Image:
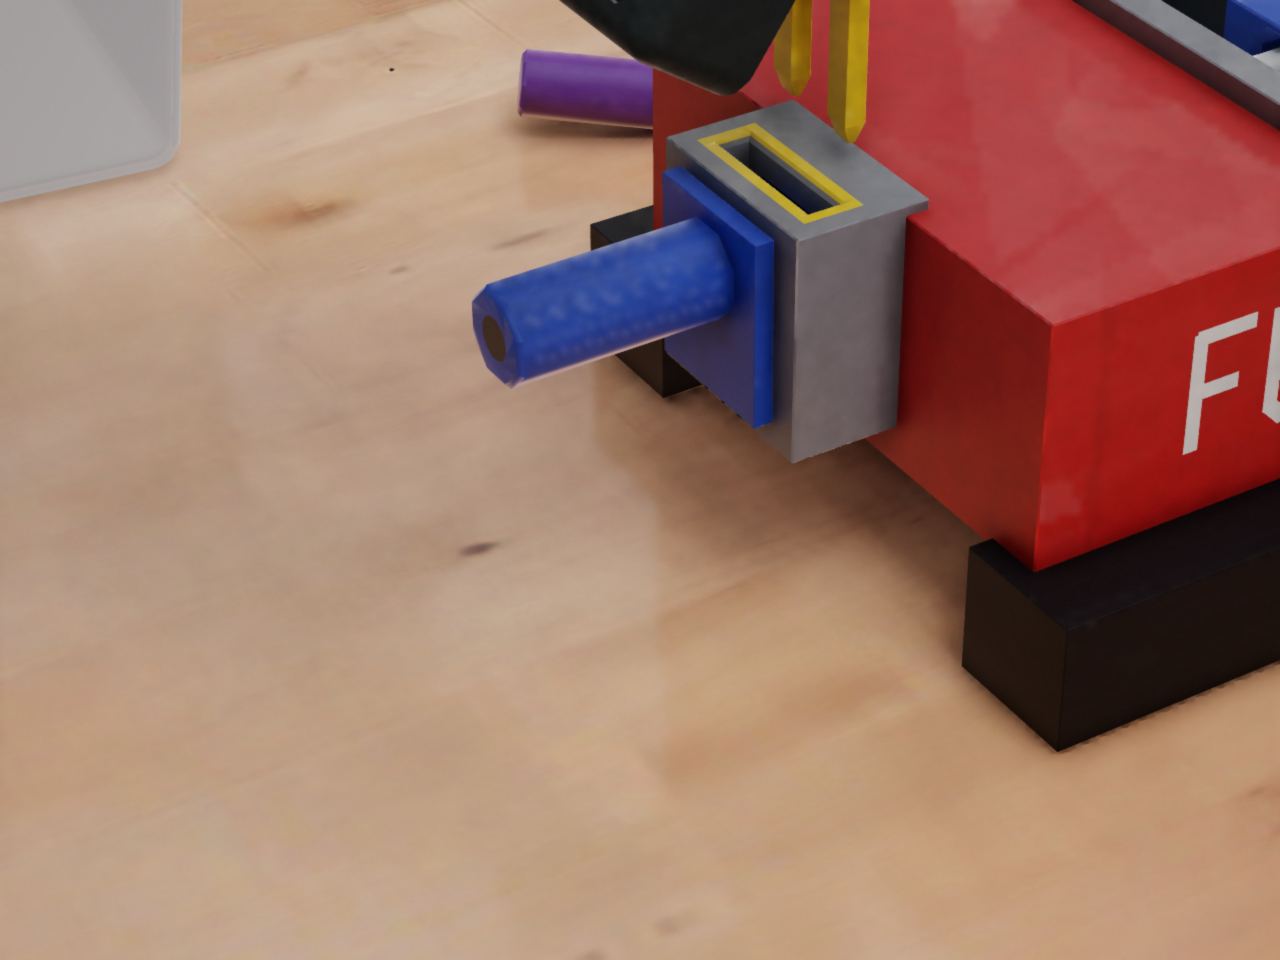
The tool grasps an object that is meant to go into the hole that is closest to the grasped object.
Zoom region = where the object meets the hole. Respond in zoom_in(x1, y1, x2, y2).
zoom_in(710, 0, 1030, 320)
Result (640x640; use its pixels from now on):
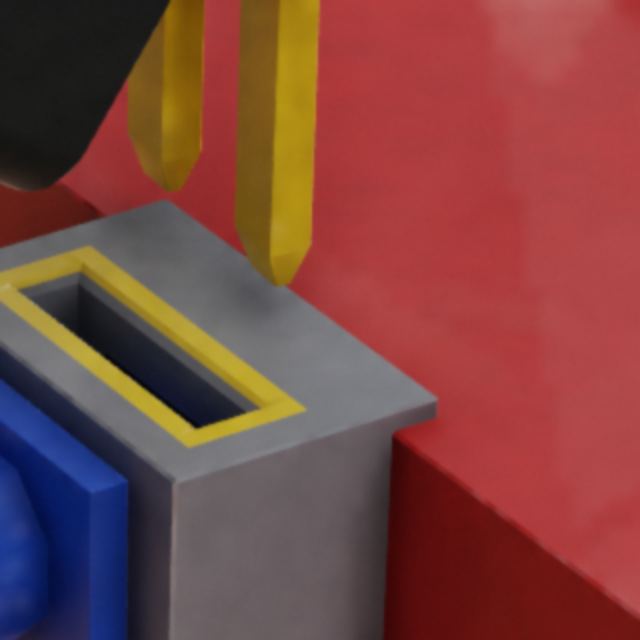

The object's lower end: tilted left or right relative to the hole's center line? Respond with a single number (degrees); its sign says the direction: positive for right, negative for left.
0

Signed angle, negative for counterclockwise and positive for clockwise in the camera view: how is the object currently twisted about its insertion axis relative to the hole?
4°

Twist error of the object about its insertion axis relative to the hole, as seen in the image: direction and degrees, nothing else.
clockwise 4°

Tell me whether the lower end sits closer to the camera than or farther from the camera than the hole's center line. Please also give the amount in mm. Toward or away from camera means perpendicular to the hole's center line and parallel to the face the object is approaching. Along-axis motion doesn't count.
14.7 mm farther

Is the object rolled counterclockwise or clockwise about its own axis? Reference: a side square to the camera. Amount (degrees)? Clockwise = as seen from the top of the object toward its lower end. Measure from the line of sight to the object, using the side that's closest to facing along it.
30° counterclockwise

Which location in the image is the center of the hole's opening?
(137, 344)

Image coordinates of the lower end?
(216, 228)

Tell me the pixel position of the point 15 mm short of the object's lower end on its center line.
(220, 74)

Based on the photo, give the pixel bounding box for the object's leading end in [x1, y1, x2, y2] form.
[136, 166, 299, 292]

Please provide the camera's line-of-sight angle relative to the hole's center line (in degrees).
61

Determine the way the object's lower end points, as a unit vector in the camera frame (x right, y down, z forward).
[0.01, 0.82, 0.57]

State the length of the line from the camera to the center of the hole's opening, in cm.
56.6 cm

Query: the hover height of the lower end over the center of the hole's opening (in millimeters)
3.4

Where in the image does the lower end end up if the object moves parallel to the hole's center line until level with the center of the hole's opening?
(215, 263)

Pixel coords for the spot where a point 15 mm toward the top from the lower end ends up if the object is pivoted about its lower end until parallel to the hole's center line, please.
(220, 73)

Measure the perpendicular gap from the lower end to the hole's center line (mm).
16.1

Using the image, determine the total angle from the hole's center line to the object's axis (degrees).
0
